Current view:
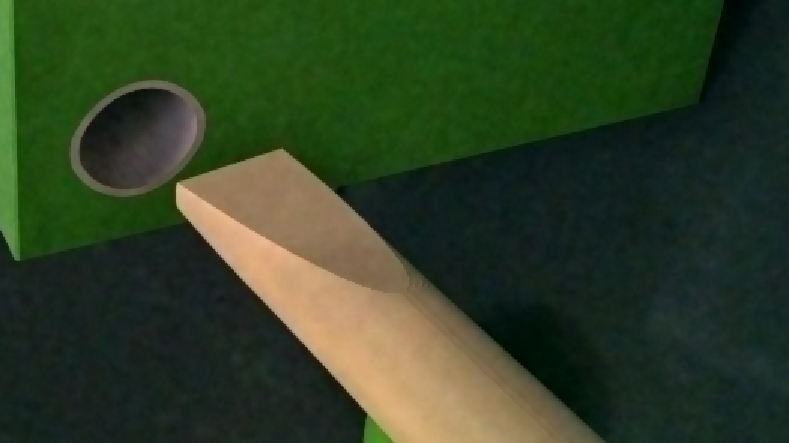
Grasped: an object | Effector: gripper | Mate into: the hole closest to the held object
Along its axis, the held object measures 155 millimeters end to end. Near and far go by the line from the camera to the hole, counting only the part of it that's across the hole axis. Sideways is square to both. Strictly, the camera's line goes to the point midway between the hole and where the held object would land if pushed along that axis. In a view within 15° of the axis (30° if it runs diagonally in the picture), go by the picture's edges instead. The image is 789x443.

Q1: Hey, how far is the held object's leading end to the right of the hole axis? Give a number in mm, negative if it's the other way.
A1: 5.5
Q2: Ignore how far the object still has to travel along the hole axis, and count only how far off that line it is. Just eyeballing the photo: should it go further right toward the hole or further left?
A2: It should go further left.
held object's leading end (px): (227, 174)
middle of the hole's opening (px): (138, 139)
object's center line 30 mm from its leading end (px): (399, 346)
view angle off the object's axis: 46 degrees
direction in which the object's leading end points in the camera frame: [-0.49, -0.42, 0.76]
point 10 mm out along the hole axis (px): (173, 188)
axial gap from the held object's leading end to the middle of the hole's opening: 13.3 mm
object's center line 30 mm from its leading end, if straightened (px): (369, 361)
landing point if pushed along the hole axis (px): (178, 110)
